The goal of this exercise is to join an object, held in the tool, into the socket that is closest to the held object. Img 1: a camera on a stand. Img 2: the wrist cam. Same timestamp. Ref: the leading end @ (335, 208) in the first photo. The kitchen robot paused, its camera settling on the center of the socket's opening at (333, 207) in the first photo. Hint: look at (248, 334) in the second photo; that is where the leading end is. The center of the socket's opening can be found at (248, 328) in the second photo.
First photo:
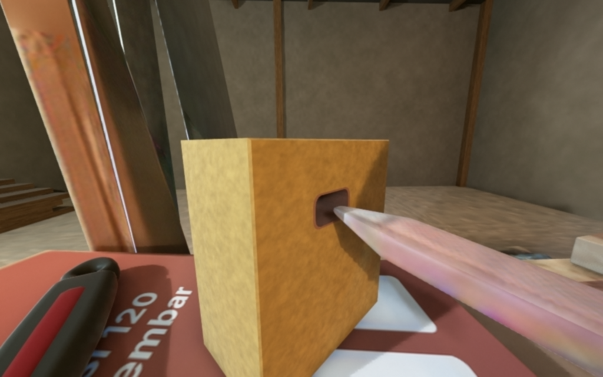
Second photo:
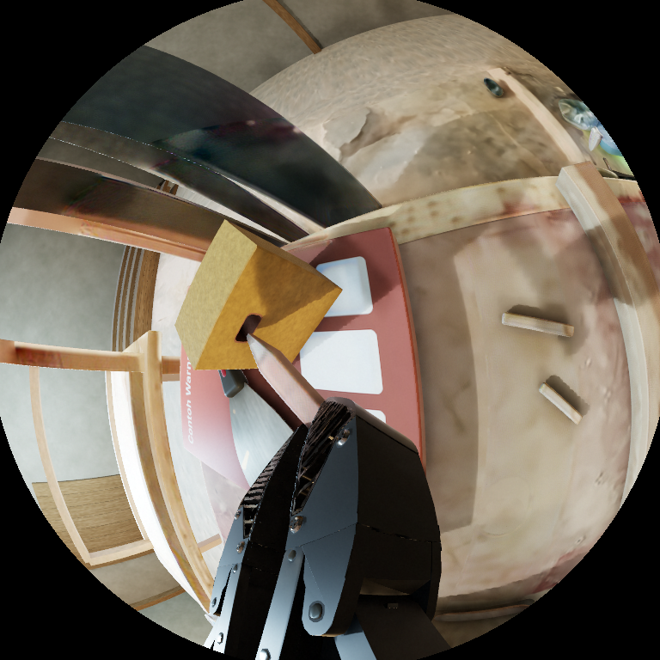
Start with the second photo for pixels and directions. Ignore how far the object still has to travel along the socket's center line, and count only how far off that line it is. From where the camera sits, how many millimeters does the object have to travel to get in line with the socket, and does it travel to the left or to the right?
2 mm, to the right
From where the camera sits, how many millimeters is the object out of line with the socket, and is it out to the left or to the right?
2 mm, to the left
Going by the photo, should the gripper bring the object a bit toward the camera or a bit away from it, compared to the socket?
A bit toward the camera, 1 mm.
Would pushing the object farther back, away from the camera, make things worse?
Yes
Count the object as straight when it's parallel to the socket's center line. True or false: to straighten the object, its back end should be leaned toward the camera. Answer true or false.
true
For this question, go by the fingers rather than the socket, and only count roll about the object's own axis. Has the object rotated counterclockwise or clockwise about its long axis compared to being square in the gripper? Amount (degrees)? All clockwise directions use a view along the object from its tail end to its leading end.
Counterclockwise, 4°
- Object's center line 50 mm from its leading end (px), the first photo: (542, 303)
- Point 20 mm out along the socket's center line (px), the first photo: (388, 219)
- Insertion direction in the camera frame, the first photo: [-0.72, -0.14, 0.68]
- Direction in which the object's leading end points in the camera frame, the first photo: [-0.66, -0.29, 0.69]
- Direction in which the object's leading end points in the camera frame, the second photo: [-0.68, -0.67, 0.29]
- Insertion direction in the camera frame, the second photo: [-0.66, -0.61, 0.44]
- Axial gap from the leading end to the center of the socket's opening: 3 mm
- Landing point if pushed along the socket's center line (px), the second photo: (245, 331)
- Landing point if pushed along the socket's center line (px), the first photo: (329, 207)
